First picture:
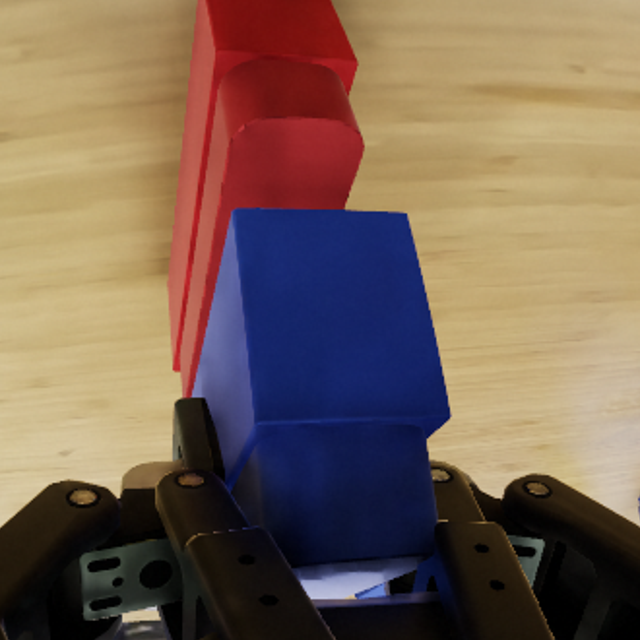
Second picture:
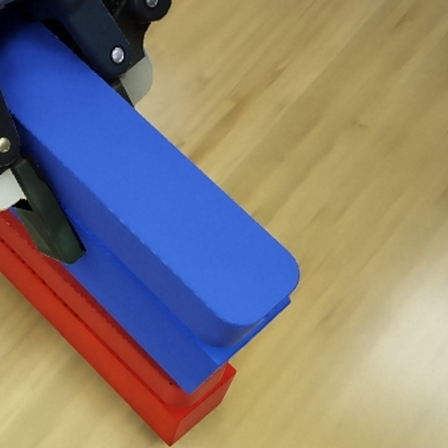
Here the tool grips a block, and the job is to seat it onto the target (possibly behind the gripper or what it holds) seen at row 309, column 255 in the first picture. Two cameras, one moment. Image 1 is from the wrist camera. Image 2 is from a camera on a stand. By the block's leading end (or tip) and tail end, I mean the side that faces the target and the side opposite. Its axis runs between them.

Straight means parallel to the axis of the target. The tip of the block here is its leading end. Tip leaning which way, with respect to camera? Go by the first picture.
Toward the camera.
